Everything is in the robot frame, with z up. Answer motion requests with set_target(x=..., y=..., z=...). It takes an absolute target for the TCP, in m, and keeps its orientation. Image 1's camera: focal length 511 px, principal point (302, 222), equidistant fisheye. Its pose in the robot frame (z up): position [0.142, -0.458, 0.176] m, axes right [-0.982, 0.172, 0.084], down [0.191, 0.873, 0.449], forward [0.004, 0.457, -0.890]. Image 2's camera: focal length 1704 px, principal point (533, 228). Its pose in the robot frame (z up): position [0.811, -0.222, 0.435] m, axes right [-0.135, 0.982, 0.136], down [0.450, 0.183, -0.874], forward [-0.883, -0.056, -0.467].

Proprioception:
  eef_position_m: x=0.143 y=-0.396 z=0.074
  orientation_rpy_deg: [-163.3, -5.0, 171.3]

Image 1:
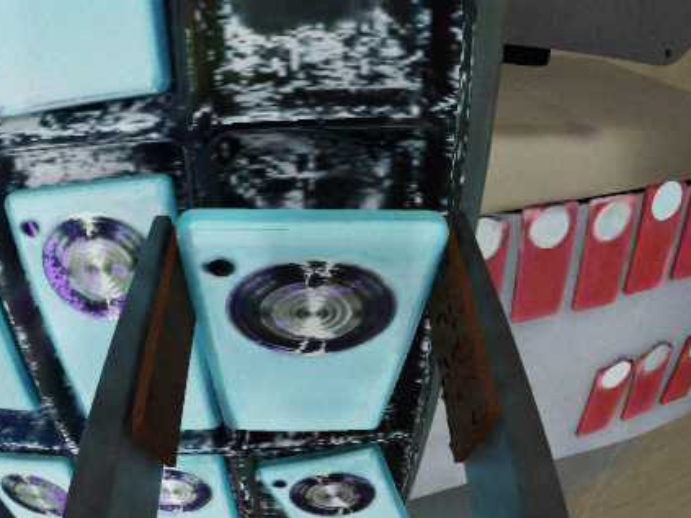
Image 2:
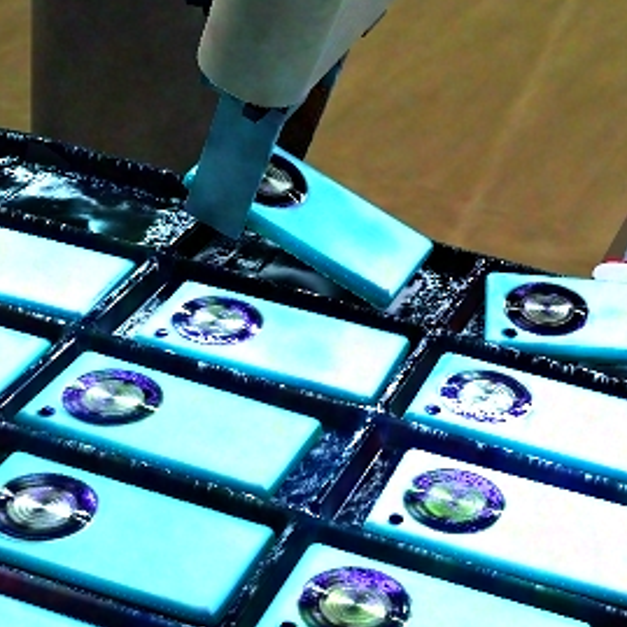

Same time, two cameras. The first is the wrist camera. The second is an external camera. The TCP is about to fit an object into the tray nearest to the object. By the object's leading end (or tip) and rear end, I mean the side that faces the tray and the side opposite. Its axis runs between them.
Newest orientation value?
[-163.3, -5.0, 171.3]

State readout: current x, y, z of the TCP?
x=0.143 y=-0.396 z=0.074

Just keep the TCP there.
set_target(x=0.143, y=-0.396, z=0.074)
